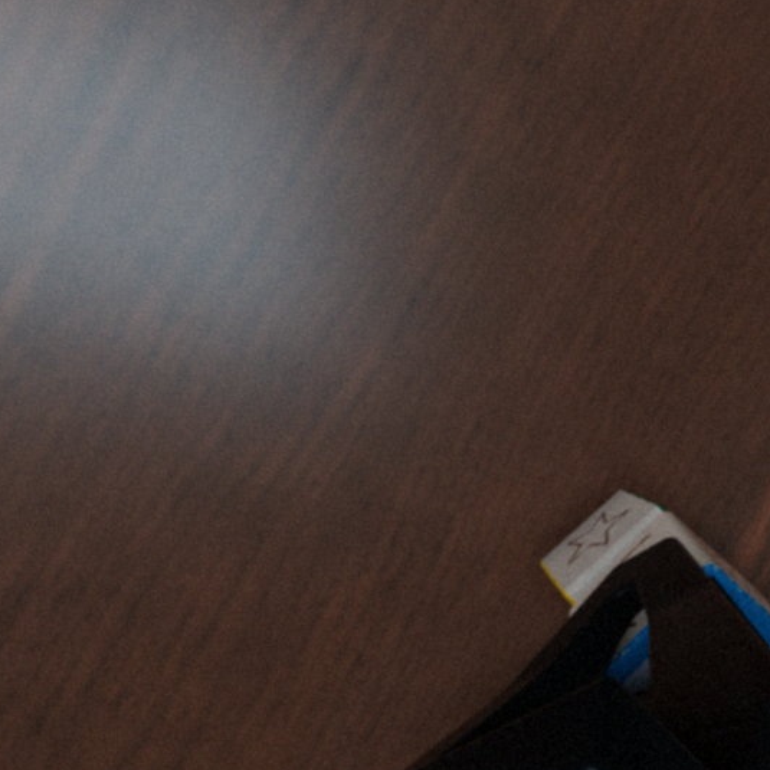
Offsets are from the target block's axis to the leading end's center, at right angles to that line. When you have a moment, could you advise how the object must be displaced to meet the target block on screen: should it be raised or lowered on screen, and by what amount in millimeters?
Lowered, 2.1 mm
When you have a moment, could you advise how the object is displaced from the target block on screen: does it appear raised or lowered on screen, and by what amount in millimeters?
Raised, 2.1 mm
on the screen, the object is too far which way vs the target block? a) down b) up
b
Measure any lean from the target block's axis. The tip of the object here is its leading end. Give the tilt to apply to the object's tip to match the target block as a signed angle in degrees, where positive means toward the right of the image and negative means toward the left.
-9°
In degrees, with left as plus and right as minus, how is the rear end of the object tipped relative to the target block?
+9°
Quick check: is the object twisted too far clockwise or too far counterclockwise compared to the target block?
counterclockwise
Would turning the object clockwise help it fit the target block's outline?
Yes.
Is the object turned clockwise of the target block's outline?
No.
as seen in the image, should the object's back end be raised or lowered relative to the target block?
it should be raised.
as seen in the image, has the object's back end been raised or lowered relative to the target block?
it's been lowered.
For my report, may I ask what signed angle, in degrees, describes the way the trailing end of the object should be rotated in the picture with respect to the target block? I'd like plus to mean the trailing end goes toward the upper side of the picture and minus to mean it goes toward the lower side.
+7°
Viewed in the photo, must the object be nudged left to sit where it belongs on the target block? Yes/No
No
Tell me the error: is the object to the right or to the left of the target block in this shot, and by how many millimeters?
To the left, 1.5 millimeters
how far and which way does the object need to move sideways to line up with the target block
1.5 mm right
